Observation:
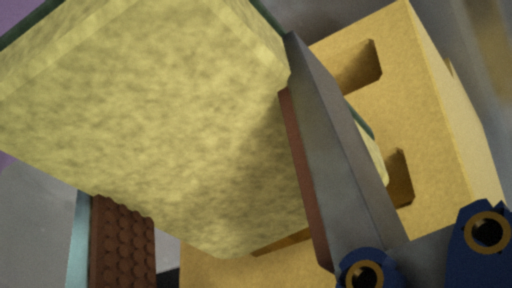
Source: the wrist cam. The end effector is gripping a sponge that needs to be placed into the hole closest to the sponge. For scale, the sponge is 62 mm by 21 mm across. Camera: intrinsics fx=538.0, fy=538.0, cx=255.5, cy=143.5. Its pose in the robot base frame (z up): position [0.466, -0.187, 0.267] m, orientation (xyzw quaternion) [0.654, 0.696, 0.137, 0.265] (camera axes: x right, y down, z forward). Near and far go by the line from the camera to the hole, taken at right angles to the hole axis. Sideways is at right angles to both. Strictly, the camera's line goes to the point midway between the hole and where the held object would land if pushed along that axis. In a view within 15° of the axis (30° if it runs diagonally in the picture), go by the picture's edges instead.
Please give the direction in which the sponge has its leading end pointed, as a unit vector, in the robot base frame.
[0.76, 0.49, -0.43]

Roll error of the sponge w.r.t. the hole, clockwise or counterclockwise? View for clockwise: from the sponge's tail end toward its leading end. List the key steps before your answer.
Across its leading end, its midline runs from (229, 235) to (380, 164)
Matched to the hole, that would run from (228, 229) to (382, 171)
So it's rolled about 5° counterclockwise
=> counterclockwise

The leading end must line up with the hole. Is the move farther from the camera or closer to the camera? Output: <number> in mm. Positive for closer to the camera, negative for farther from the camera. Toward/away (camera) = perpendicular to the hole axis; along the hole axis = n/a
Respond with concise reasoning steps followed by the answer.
Leading end at (299, 202), hole at (322, 204)
Gap along the axis ≈ 16.3 mm
Pushed straight in, it lands at (324, 221)
Its miss has a component of 11.3 px closer to the camera
Scale that way ≈ 2.38 px/mm
Offset = 11.3 / 2.38 = 4.7 mm
=> -4.7

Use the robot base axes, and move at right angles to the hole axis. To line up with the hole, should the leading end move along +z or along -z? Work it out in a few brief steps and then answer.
Move down in the image ≈ -4.3 mm, along [0.65, -0.51, 0.56]
Move farther from the camera ≈ 4.8 mm, along [0.06, -0.70, -0.71]
z: -4.3 × 0.56 + 4.8 × -0.71 = -5.8 mm
=> -z

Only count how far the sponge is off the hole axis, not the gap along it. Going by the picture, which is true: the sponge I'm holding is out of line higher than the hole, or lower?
lower

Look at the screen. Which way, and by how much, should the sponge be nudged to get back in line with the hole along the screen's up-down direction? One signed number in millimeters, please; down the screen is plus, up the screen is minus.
-4.3 mm

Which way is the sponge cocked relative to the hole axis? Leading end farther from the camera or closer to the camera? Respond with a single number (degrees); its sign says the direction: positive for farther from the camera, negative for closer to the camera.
1

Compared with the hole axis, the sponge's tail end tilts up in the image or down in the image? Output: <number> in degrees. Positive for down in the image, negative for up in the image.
0

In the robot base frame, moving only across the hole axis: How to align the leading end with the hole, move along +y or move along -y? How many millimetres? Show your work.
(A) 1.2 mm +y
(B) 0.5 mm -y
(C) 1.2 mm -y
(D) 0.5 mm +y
Move down in the image ≈ -4.3 mm, along [0.65, -0.51, 0.56]
Move farther from the camera ≈ 4.8 mm, along [0.06, -0.70, -0.71]
y: -4.3 × -0.51 + 4.8 × -0.7 = -1.2 mm
=> C

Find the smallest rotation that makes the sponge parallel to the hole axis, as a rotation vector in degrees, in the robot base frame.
[0, 0, 0]
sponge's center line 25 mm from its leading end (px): (256, 169)
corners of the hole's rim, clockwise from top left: (247, 205), (401, 144), (417, 202), (249, 259)
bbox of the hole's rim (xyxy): [247, 144, 417, 259]
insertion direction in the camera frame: [0.56, 0.46, 0.69]
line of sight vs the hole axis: 37 degrees
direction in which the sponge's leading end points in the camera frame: [0.56, 0.45, 0.70]
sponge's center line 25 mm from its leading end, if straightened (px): (255, 169)
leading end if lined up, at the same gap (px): (299, 185)
